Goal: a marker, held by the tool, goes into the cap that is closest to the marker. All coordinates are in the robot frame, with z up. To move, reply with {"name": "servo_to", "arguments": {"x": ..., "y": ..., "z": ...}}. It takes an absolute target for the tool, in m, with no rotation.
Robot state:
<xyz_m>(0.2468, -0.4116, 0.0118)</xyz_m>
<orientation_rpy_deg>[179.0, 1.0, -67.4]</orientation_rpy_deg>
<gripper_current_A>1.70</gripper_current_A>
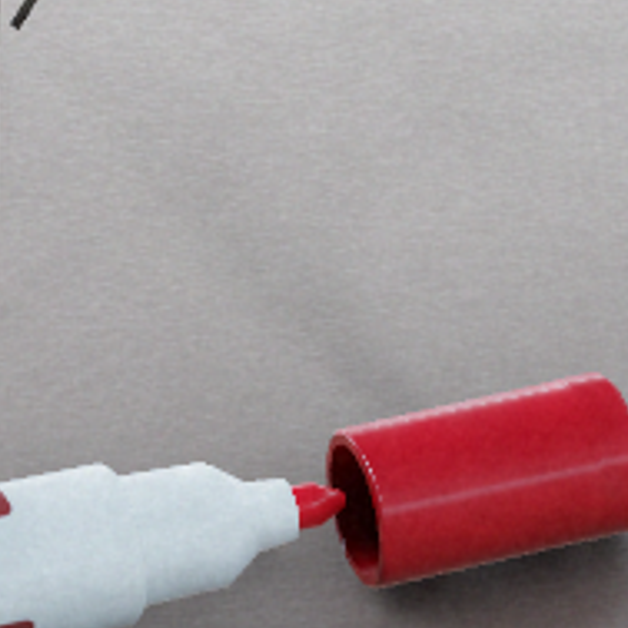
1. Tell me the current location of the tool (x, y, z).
(0.2468, -0.4116, 0.0118)
